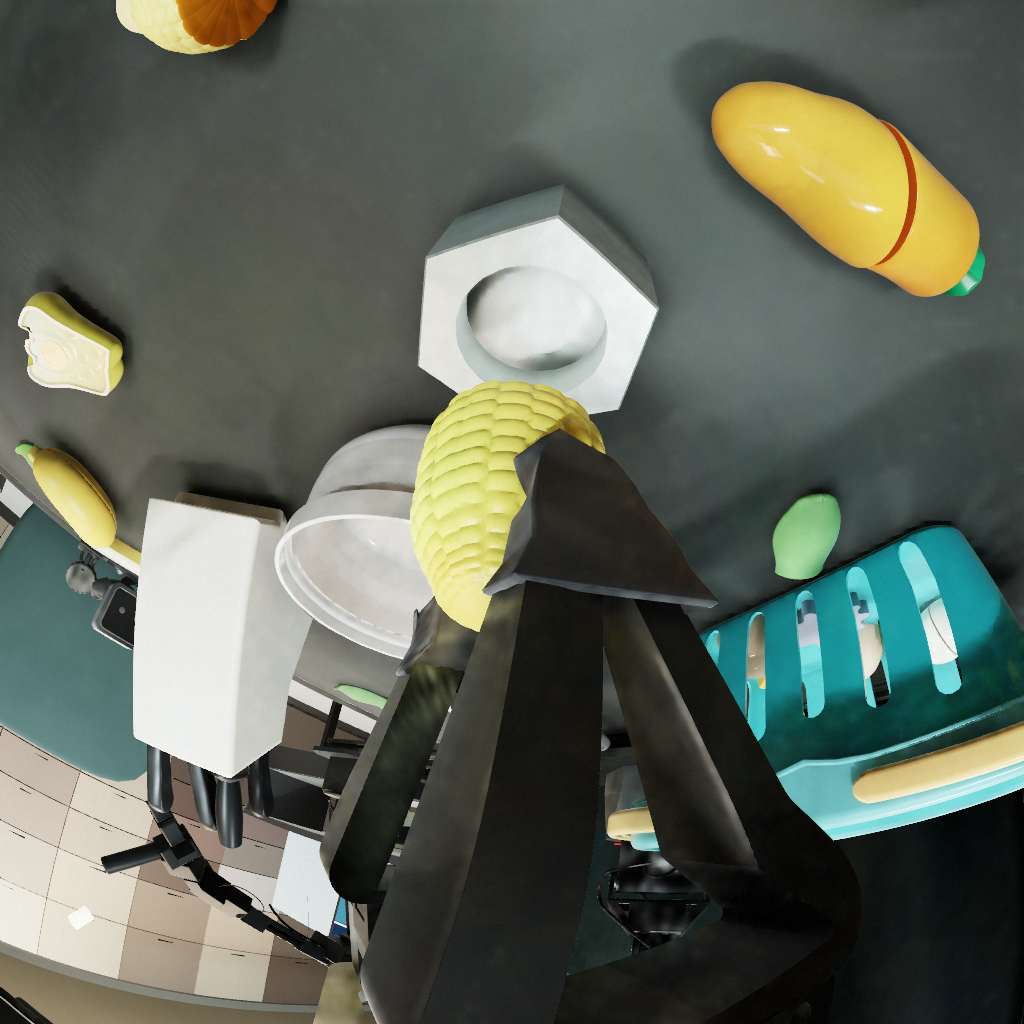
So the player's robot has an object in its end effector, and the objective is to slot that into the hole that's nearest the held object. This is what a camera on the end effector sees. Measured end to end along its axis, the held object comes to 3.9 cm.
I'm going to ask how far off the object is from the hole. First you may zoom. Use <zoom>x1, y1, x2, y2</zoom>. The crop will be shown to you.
<zoom>260, 120, 730, 590</zoom>
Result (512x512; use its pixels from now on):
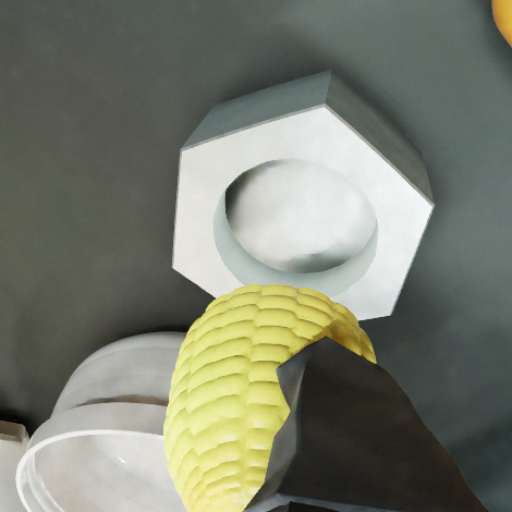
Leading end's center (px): [277, 366]
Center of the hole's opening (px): [294, 236]
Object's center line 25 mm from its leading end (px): [261, 468]
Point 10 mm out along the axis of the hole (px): [289, 259]
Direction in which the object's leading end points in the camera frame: [0.10, -0.71, 0.70]
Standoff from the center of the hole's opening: 3.60 cm
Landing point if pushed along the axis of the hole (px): [297, 262]
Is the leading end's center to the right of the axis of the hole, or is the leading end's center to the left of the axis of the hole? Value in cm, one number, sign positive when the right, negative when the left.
0.18
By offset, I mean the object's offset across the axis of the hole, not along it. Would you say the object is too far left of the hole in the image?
No
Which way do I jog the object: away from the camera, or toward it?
toward
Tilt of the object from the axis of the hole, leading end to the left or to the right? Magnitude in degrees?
Left, 1°
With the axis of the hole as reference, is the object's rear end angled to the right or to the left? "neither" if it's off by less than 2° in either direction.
neither
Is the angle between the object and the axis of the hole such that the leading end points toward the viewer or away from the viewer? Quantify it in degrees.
Away, 5°
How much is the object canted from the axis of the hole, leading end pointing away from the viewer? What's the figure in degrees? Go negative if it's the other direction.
5
